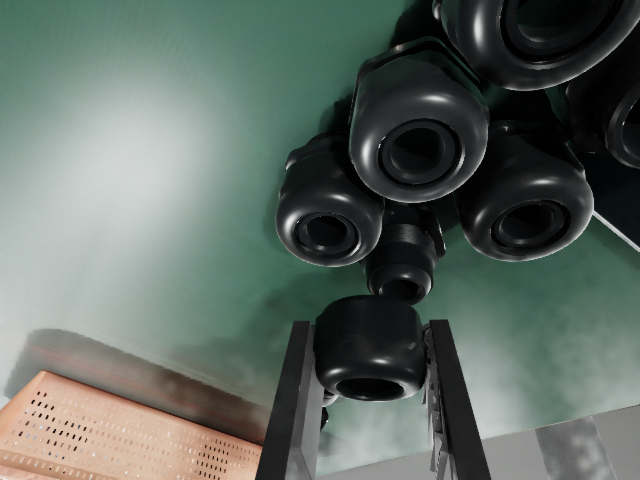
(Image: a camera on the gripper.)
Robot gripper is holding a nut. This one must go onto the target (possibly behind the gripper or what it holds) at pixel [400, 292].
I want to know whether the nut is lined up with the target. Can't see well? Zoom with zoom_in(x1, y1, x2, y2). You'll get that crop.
zoom_in(280, 200, 490, 410)
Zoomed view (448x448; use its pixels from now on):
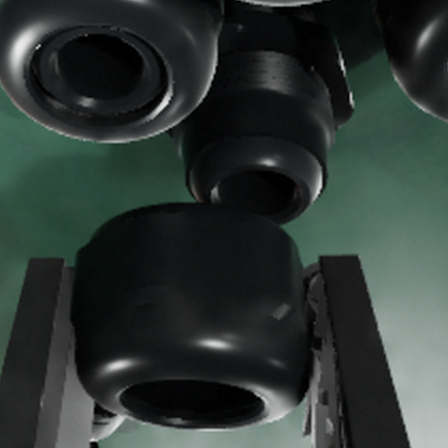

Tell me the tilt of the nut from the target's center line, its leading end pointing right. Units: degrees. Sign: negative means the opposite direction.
0

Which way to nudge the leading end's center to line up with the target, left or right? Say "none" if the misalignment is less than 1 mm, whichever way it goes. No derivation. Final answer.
right

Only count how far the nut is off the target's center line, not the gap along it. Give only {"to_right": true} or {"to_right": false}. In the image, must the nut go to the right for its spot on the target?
{"to_right": true}

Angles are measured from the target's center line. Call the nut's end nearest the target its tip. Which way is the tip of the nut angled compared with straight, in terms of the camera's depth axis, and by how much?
Toward the camera, 6°

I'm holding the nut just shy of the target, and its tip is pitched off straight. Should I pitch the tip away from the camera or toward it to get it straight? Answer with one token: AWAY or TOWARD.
AWAY

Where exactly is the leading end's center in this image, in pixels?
[190, 255]

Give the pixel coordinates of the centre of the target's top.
[256, 198]

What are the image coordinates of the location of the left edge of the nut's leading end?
[87, 254]

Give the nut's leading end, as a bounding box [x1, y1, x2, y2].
[86, 200, 298, 299]

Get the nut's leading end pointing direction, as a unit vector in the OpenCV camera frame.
[0.08, -0.77, 0.63]

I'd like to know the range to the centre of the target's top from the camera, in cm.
15.3 cm

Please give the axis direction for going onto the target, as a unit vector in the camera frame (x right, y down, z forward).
[0.11, -0.70, 0.71]

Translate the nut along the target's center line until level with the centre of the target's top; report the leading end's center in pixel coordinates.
[191, 197]

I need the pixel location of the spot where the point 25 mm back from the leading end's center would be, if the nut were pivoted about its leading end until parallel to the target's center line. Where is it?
[189, 390]

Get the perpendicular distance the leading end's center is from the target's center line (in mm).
12.2 mm
